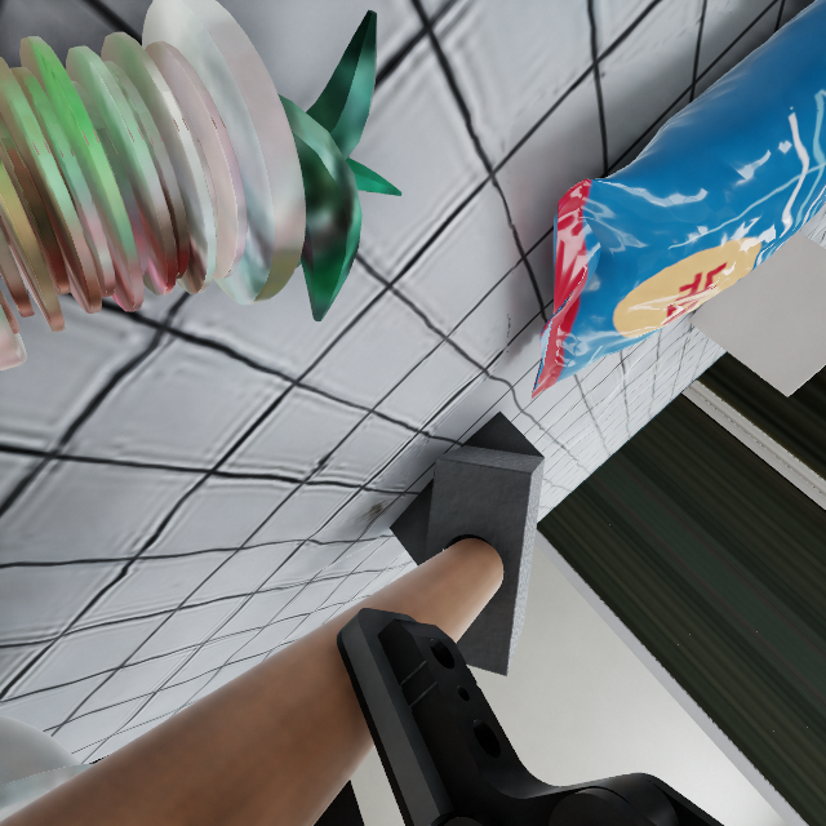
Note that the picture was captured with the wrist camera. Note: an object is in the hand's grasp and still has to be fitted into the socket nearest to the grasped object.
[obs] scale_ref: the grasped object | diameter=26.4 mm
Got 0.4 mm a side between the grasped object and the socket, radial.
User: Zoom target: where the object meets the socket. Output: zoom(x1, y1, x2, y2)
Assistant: zoom(360, 510, 580, 730)
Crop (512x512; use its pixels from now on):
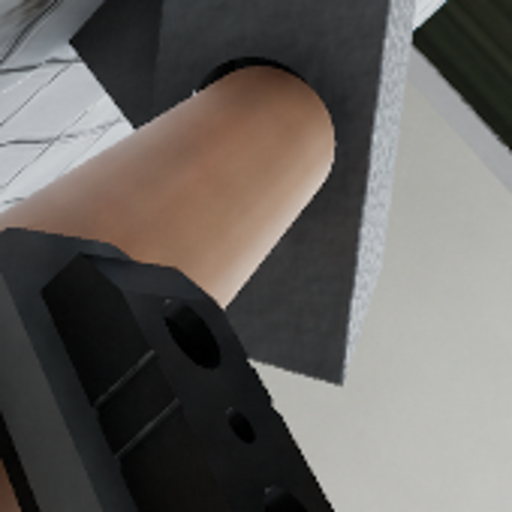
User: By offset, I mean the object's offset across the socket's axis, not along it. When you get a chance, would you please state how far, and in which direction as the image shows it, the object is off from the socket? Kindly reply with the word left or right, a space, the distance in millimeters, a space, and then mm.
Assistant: right 3 mm
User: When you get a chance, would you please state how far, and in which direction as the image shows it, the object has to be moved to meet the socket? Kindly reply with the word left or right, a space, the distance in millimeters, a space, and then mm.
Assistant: left 3 mm
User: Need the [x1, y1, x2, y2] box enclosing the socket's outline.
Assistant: [189, 57, 327, 196]
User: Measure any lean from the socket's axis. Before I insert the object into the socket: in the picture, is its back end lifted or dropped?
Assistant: Lifted
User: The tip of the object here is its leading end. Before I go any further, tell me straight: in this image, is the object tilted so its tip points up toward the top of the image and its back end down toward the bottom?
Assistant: No
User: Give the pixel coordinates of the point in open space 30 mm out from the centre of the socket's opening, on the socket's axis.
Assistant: [215, 181]
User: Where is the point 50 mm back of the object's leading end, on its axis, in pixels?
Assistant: [186, 206]
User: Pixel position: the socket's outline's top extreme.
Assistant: [257, 57]
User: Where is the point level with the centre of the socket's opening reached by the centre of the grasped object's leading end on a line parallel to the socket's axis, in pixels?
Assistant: [271, 128]
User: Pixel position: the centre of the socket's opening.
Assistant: [257, 126]
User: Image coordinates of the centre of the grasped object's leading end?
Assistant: [265, 136]
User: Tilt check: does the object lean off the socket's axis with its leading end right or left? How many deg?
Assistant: Right, 1°
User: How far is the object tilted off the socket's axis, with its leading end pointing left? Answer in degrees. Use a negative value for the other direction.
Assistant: -1
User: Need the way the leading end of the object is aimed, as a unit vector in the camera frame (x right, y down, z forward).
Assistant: [0.34, 0.07, 0.94]
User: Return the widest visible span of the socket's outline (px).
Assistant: 147 px
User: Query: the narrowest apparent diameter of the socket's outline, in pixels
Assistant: 131 px
